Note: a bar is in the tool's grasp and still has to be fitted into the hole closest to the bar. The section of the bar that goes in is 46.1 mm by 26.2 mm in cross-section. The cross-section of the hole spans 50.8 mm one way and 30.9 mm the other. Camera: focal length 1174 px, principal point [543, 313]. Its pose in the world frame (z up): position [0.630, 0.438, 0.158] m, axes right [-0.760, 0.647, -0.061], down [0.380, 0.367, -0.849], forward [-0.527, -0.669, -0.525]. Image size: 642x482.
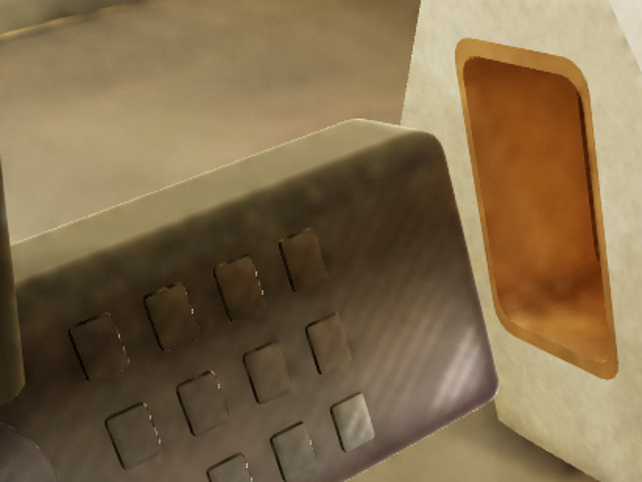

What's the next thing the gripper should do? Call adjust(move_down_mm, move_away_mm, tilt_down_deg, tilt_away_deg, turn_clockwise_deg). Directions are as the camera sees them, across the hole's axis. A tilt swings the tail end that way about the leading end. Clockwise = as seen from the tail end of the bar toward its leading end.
adjust(0.1, -1.2, -1, -2, 5)
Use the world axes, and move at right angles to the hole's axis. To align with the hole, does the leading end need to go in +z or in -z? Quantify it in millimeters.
+z, 1 mm
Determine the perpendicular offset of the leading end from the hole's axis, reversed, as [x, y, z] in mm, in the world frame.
[0.0, 1.1, 0.5]
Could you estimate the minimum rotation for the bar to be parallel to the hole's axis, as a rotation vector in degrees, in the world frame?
[0, -1, 1]
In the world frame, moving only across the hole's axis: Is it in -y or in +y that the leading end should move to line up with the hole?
+y
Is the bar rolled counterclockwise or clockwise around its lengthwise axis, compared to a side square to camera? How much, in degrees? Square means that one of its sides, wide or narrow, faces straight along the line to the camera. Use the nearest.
clockwise, 22.7°
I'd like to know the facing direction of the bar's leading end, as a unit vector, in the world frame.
[-1.00, 0.02, 0.03]
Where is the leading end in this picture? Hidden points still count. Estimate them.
[436, 254]
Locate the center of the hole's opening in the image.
[536, 211]
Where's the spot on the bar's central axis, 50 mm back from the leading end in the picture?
[145, 387]
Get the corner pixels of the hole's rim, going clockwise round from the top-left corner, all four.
[459, 52], [580, 78], [612, 370], [500, 317]
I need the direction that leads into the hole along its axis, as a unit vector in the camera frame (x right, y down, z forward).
[0.76, -0.38, 0.53]
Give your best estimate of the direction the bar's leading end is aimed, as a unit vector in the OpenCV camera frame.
[0.77, -0.40, 0.50]
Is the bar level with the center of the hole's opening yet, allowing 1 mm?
no
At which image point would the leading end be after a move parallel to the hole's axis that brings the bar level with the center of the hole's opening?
[532, 212]
